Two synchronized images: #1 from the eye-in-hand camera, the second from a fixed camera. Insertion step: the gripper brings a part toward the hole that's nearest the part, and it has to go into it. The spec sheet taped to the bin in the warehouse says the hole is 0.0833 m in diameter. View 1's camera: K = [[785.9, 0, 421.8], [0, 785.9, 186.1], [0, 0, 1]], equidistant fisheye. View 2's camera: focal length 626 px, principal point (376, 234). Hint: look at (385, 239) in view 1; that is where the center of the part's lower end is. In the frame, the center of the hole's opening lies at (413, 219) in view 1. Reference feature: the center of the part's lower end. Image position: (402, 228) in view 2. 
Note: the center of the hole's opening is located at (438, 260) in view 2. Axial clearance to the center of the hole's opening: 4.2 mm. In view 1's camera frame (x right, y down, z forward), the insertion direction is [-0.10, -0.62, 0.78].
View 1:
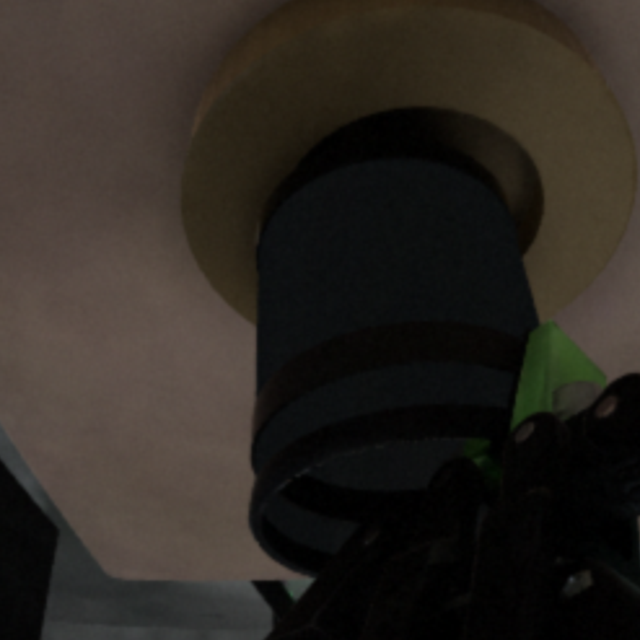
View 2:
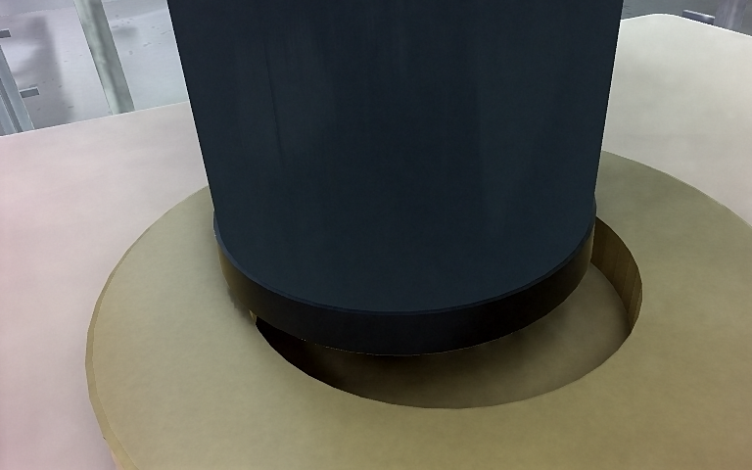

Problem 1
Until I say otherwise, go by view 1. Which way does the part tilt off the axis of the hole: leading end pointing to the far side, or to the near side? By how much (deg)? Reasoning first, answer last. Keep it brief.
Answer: If it were straight, the part would be seen about 42° from end-on
It's seen about 43° from end-on
Its rear end leans 43 - 42 = 1° to the far side, so its leading end points to the near side
Answer: 1° to the near side

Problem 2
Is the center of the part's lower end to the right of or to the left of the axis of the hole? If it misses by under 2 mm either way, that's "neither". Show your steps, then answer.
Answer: Leading end at (385, 239), hole at (413, 219)
Gap along the axis ≈ 4.2 mm
Pushed straight in, it lands at (384, 230)
Its miss has a component of 29.8 px left
Scale that way ≈ 3.17 px/mm
Offset = 29.8 / 3.17 = 9.4 mm
Answer: left

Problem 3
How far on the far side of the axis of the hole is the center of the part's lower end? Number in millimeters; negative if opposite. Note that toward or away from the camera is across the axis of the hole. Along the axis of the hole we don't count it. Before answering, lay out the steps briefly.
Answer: View 1: leading end at (385, 239), hole at (413, 219)
View 2: leading end at (402, 228), hole at (438, 260)
Let g be the gap along the axis, d the offset away from view 1's camera, and s the offset to the right in view 1
s ≈ -9.4 mm
In view 1 it looks 5.1 mm out along the axis: 0.66 g + 0.75 d + 0.02 s = 5.1
In view 2 it looks 6.9 mm out along the axis: 0.81 g - 0.31 d - 0.49 s = 6.9
Solving: g = 4.1 mm, d = 3.4 mm
Answer: +3.4

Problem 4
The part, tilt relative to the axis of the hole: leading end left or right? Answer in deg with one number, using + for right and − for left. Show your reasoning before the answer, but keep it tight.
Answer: Leading end at (385, 239)
50 mm back along its center line: (401, 366)
If it were straight, that would be at (397, 364)
The difference has a component of 3.3 px right
At about 3.74 px/mm, that's 3.3 / 3.74 = 0.9 mm
Its rear end leans asin(0.9 / 50) = 1° that way, so its leading end points left
Answer: -1
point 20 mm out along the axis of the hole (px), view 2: (438, 179)
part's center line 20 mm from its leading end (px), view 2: (399, 148)
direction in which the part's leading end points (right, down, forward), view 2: [0.06, 0.82, 0.57]
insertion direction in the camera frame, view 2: [0.05, 0.84, 0.55]
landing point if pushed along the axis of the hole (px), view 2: (403, 244)

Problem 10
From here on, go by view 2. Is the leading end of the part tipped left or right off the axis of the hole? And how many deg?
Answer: 0°
